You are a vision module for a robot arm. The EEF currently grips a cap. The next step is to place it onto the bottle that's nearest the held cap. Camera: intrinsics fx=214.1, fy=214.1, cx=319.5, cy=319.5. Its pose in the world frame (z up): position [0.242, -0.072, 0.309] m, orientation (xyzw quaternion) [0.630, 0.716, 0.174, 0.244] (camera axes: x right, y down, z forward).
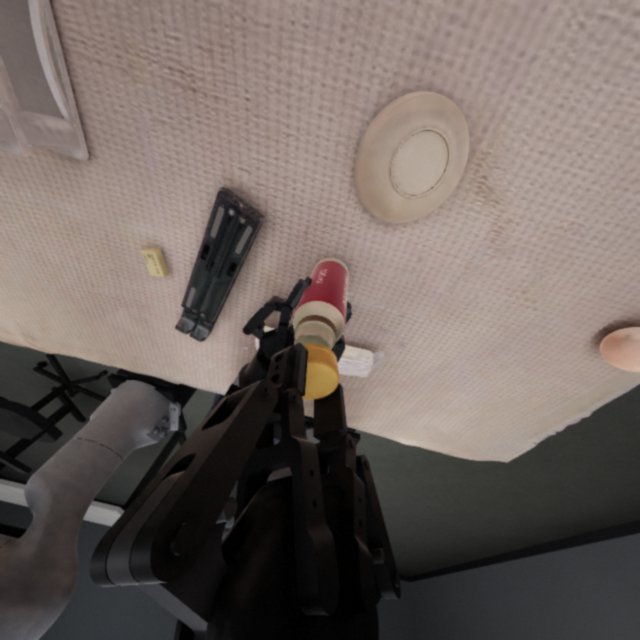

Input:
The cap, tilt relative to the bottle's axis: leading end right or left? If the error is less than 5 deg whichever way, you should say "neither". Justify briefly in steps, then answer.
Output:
Leading end at (310, 363)
10 mm back along its center line: (311, 374)
If it were straight, that would be at (308, 373)
The difference has a component of 2.6 px right
At about 1.4 px/mm, that's 2.6 / 1.4 = 1.9 mm
Its back end leans asin(1.9 / 10) = 11° that way, so its leading end points left
=> left
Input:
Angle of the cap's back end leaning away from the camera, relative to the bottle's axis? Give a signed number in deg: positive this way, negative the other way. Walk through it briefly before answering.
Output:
If it were straight, the cap would be seen about 47° from end-on
It's seen about 46° from end-on
Its back end leans 47 - 46 = 1° towards the camera, so its leading end points away from the camera
=> -1
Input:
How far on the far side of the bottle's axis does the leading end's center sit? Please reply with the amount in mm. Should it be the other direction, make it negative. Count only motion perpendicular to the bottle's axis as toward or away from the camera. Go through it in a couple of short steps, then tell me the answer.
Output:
Leading end at (310, 363), bottle at (312, 348)
Gap along the axis ≈ 25.3 mm
Pushed straight on, it lands at (315, 342)
Its miss has a component of 7.0 px towards the camera
Scale that way ≈ 0.87 px/mm
Offset = 7.0 / 0.87 = 8.0 mm
=> -8.0
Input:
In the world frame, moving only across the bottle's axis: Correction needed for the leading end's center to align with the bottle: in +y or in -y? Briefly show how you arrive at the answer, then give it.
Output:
Move right ≈ -1.5 mm, along [0.10, 1.00, 0.00]
Move away from the camera ≈ 8.1 mm, along [1.00, -0.10, 0.00]
y: -1.5 × 1.0 + 8.1 × -0.1 = -2.3 mm
=> -y
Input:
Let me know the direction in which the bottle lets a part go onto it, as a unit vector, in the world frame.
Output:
[0.00, 0.00, -1.00]
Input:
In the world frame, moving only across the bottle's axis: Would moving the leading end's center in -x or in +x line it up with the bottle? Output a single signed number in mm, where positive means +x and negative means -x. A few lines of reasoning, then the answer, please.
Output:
Move right ≈ -1.5 mm, along [0.10, 1.00, 0.00]
Move away from the camera ≈ 8.1 mm, along [1.00, -0.10, 0.00]
x: -1.5 × 0.1 + 8.1 × 1.0 = 8.0 mm
=> 8.0
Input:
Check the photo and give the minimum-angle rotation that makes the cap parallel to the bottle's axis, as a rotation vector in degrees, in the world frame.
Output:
[11, 1, 0]
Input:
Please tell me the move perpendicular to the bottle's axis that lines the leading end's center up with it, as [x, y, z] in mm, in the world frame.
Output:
[7.9, -2.3, 0.0]
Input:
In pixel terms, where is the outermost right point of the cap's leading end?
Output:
(336, 366)
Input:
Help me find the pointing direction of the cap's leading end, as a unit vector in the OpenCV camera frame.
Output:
[-0.06, -0.56, 0.83]
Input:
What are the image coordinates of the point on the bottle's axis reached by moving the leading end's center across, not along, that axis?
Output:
(307, 370)
